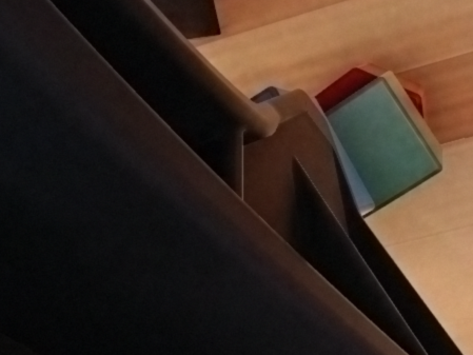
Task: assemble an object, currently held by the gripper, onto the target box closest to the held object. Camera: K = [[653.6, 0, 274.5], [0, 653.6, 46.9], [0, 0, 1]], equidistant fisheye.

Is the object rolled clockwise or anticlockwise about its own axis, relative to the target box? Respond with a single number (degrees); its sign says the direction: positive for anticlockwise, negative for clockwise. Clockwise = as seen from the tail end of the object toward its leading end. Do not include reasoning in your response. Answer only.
-1
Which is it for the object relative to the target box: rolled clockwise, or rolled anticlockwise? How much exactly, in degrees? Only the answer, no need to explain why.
1° clockwise
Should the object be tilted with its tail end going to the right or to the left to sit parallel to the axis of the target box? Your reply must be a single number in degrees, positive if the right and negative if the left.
7
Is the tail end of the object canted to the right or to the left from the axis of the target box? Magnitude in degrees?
7° left
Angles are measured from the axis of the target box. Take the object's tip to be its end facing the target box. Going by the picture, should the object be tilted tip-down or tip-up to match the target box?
tip-up
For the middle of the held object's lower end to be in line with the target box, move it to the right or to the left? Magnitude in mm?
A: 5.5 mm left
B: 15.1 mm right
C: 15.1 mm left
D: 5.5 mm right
B
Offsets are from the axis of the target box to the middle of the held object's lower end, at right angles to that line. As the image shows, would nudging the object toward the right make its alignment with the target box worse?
No
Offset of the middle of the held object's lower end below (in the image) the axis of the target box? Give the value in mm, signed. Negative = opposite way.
4.7
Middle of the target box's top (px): (365, 153)
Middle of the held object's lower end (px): (295, 180)
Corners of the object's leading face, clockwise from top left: (220, 154), (315, 94), (377, 207), (276, 262)
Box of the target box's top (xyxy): [286, 74, 445, 229]
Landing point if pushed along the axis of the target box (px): (306, 169)
